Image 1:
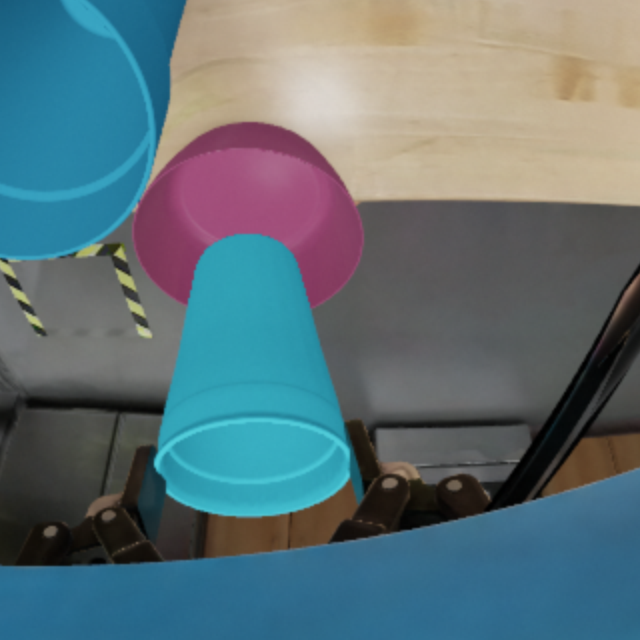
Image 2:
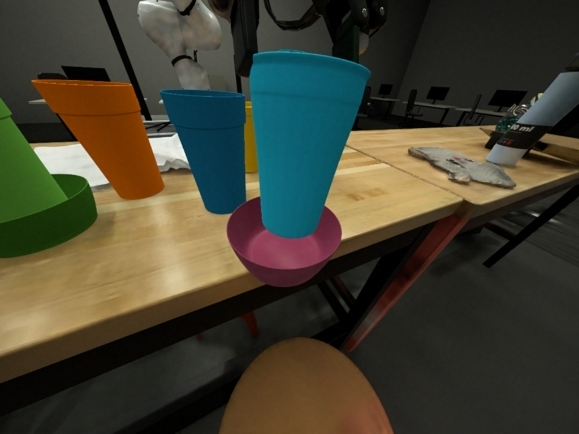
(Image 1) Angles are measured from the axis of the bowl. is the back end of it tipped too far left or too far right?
right
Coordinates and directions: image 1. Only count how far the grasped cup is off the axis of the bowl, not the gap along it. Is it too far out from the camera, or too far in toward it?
Too far out from the camera, 11 mm.
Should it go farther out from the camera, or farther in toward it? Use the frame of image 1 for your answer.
Farther in toward the camera, 11 mm.
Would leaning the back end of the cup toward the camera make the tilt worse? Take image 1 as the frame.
Yes
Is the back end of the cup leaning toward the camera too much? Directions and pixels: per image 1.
Yes
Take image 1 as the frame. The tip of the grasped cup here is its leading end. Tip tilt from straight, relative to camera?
5° away from the camera.
